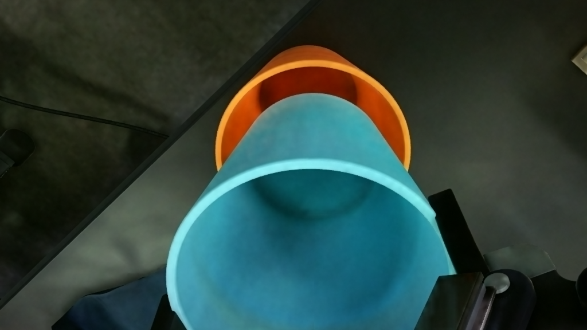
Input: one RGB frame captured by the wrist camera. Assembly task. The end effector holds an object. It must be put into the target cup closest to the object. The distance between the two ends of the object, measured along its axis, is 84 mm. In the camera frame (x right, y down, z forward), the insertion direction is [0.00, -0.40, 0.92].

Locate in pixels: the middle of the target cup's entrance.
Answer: [313, 156]
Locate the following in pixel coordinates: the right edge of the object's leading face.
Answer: [383, 154]
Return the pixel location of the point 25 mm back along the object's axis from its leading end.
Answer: [312, 188]
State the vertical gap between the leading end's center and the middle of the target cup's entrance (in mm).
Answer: 4
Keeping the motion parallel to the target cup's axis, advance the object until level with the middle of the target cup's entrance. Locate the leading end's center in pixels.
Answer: [312, 154]
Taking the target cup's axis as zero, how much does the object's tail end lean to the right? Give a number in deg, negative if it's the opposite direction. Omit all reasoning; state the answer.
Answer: -2
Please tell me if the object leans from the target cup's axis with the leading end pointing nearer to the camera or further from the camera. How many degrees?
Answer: 2° nearer
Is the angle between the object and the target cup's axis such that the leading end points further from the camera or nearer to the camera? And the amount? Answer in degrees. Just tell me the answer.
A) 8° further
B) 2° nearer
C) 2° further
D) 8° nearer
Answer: B
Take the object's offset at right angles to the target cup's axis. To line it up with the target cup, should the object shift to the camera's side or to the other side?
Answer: the other side
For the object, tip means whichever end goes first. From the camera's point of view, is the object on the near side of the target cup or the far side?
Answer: The near side.
